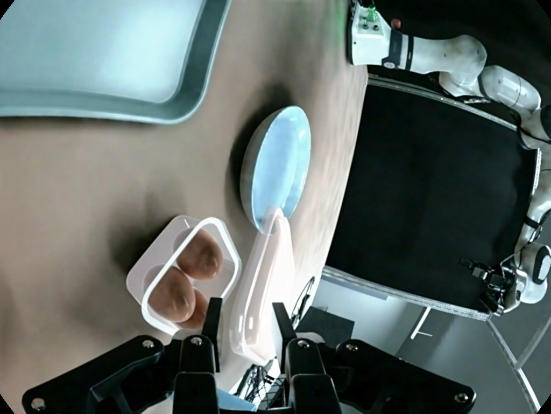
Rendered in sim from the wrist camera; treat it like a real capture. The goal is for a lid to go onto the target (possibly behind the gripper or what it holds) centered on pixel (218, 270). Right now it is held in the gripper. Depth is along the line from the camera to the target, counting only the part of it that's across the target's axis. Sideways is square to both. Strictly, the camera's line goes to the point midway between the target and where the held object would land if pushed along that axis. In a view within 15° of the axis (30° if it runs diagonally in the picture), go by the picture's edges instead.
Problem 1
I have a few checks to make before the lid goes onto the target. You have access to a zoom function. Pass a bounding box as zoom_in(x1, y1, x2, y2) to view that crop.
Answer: zoom_in(110, 120, 390, 400)
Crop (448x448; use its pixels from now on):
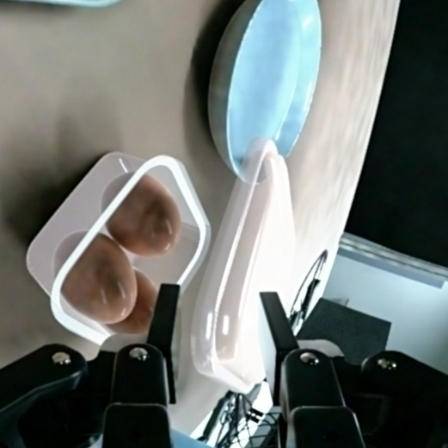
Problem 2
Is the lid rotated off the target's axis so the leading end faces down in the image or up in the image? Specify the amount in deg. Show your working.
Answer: Leading end at (248, 276)
10 mm back along its center line: (270, 280)
If it were straight, that would be at (268, 285)
The difference has a component of 5.6 px up in the image
At about 2.22 px/mm, that's 5.6 / 2.22 = 2.5 mm
Its rear end leans asin(2.5 / 10) = 14° that way, so its leading end points down in the image
So: 14° down
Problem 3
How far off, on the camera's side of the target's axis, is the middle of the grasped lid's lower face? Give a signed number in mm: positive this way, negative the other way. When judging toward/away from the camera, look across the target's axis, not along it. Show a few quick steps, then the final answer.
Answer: Leading end at (248, 276), target at (173, 240)
Gap along the axis ≈ 43.9 mm
Pushed straight on, it lands at (171, 239)
Its miss has a component of 2.1 px closer to the camera
Scale that way ≈ 0.99 px/mm
Offset = 2.1 / 0.99 = 2.1 mm
So: +2.1
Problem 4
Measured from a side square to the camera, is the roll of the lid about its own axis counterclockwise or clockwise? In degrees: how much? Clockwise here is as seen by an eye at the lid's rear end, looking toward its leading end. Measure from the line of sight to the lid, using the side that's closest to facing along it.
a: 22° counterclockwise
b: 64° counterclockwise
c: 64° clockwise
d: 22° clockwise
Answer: d
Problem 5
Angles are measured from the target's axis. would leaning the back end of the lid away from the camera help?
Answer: no
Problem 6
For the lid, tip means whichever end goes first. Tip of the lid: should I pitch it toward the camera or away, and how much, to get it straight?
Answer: Away, 3°
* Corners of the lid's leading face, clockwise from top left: (258, 114), (280, 238), (242, 396), (176, 358)
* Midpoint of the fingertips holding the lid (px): (219, 314)
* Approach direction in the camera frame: [-0.89, -0.27, 0.38]
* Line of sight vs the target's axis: 61°
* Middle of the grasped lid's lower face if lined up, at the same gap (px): (250, 277)
